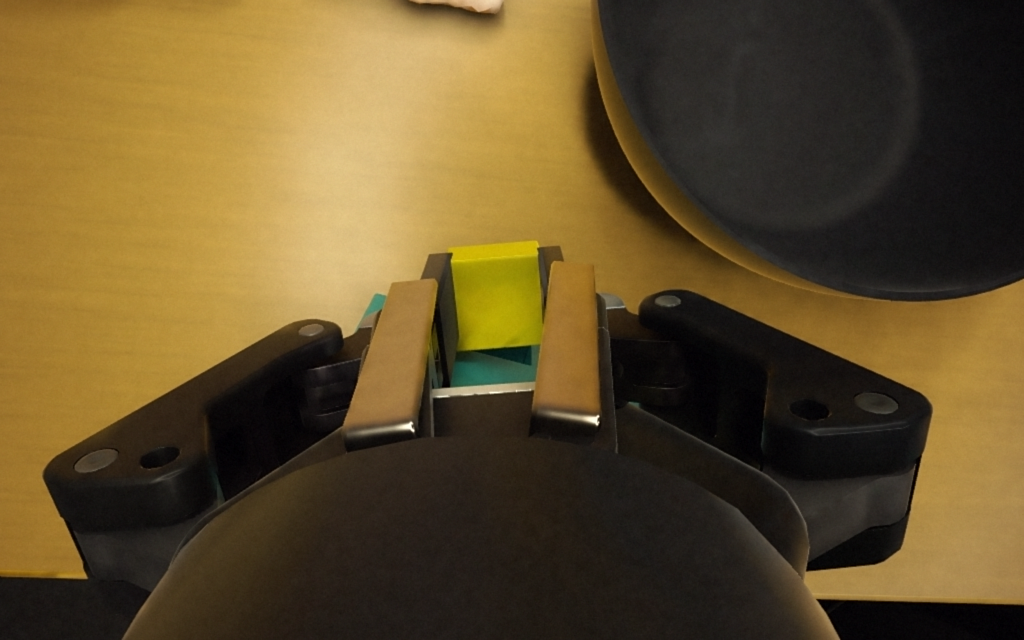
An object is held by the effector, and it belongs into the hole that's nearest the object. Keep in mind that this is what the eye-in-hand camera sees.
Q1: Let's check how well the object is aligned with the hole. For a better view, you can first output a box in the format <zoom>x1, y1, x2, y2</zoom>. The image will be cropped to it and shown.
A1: <zoom>300, 190, 580, 470</zoom>
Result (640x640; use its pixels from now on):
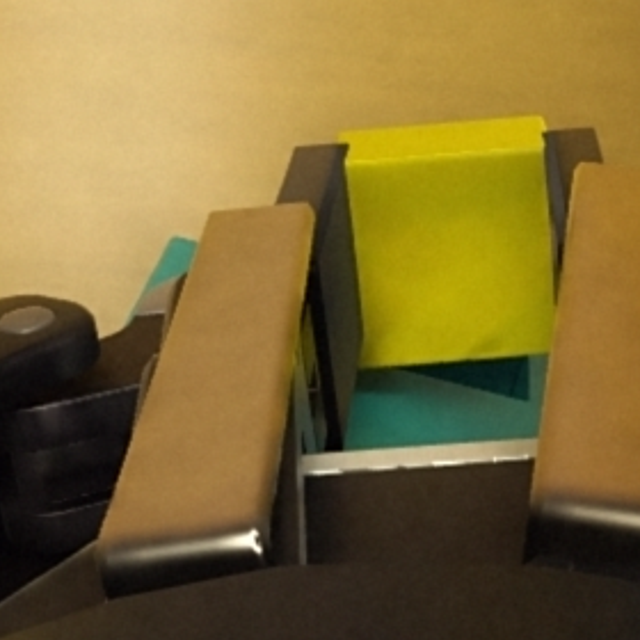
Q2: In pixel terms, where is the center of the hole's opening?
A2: (427, 344)
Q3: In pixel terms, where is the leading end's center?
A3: (458, 339)
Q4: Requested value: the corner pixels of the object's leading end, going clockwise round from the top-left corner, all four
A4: (359, 325), (556, 309), (564, 354), (353, 371)
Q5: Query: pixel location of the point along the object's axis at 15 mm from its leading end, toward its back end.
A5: (447, 225)
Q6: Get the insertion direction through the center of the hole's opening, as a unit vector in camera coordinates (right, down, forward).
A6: [-0.27, 0.87, 0.41]
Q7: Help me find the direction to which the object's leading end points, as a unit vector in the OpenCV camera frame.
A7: [0.08, 0.93, 0.35]
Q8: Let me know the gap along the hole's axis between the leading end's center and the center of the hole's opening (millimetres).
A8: 7.4
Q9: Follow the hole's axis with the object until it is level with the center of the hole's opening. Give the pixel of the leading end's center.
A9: (443, 389)
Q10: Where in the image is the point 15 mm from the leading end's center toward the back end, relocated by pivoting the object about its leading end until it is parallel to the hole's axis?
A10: (490, 232)
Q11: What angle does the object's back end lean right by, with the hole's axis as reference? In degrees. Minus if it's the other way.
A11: -20
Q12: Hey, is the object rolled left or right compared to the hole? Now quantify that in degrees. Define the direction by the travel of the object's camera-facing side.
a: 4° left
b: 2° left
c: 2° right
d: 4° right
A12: c
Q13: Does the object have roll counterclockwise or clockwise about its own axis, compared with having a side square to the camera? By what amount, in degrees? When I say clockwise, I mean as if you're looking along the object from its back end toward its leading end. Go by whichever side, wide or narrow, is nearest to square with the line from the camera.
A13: 2° clockwise
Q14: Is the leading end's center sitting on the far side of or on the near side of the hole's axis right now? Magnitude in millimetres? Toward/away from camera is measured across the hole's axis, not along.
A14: 11.0 mm to the near side
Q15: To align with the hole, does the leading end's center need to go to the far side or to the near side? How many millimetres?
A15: 11.0 mm to the far side
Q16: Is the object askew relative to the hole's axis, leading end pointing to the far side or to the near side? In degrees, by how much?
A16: 2° to the near side
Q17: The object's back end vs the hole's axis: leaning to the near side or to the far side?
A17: Far side
